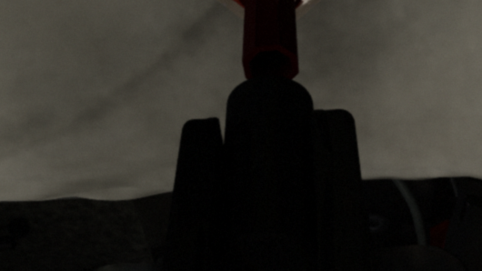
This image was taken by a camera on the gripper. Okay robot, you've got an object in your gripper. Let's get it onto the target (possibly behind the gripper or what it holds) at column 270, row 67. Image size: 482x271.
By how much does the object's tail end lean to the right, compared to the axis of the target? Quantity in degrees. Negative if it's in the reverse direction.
-0.1

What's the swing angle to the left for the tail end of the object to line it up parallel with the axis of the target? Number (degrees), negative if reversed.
-0.1

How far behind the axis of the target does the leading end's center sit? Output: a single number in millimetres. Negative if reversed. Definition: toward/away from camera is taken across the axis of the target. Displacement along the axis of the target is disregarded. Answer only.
-4

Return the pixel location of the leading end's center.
(269, 106)

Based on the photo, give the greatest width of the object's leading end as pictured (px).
86 px

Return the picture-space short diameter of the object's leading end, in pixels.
61 px

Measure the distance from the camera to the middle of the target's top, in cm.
13.0 cm

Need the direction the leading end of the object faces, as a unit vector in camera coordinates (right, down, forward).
[0.01, -0.70, 0.71]

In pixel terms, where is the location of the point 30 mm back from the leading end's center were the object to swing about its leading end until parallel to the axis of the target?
(270, 237)

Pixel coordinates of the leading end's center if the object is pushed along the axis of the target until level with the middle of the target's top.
(269, 54)

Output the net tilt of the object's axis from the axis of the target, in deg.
0.8°
